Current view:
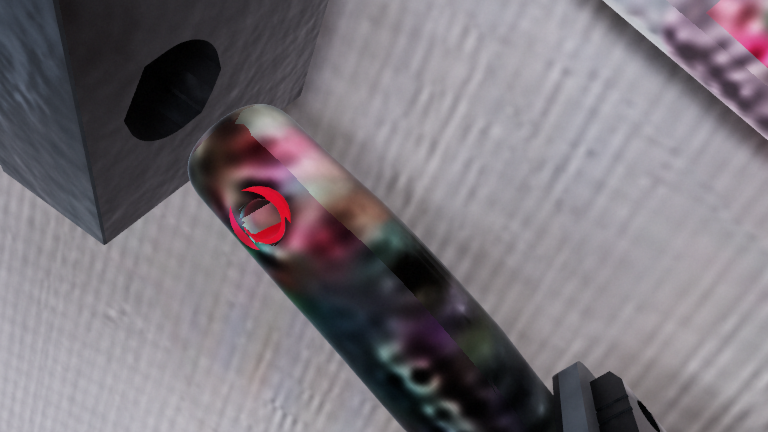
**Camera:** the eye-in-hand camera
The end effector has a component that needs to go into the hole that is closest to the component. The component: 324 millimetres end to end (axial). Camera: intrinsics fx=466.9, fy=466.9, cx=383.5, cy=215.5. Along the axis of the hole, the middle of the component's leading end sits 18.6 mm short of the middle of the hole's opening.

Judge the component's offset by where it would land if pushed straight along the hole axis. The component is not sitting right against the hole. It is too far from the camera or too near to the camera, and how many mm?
Too near to the camera, by 11 mm.
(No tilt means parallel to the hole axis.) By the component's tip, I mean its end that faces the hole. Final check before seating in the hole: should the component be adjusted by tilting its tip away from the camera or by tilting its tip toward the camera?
It should be adjusted by tilting its tip 7.0° away from the camera.
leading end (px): (217, 131)
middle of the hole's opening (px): (177, 92)
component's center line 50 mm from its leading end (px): (381, 288)
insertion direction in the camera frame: [-0.81, -0.58, 0.04]
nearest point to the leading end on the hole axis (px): (238, 136)
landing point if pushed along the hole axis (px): (149, 83)
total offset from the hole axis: 0.011 m
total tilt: 10.8 degrees
